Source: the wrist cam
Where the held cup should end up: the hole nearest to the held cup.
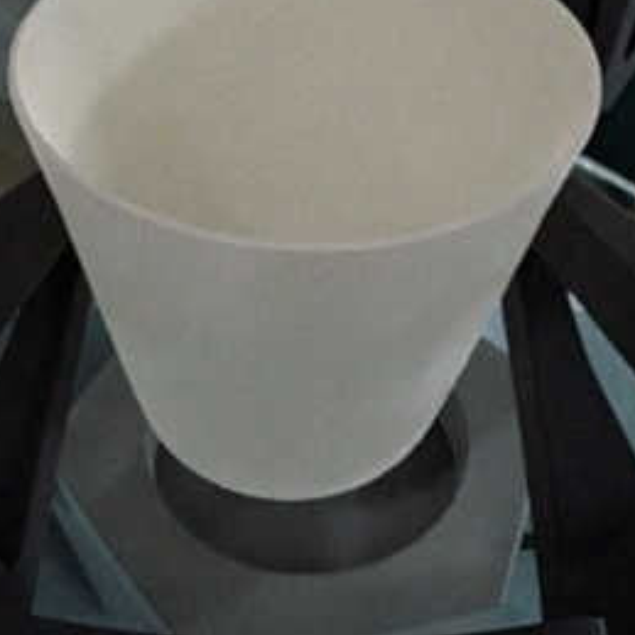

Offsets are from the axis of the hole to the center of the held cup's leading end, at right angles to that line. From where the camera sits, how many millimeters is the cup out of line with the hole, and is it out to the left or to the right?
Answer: 4 mm, to the left
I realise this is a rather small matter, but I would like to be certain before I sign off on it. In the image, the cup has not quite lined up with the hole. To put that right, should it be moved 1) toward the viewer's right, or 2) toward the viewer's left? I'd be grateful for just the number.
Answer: 1
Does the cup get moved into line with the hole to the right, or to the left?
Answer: right
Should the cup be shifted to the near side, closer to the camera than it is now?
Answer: Yes
